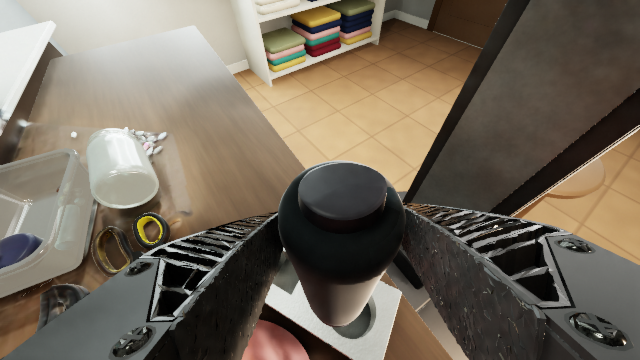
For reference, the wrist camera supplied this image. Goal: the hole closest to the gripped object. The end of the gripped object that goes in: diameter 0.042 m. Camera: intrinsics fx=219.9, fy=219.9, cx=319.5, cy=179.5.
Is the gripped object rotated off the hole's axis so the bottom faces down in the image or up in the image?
Down
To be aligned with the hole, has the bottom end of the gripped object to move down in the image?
Yes
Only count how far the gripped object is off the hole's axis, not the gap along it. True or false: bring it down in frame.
True
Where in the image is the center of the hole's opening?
(350, 308)
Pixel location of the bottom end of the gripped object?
(335, 299)
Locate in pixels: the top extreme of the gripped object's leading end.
(334, 274)
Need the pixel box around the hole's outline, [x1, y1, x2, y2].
[325, 281, 376, 339]
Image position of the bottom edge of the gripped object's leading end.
(337, 327)
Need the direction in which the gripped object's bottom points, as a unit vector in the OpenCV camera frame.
[0.04, 0.69, 0.73]
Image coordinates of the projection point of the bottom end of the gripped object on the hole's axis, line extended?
(353, 303)
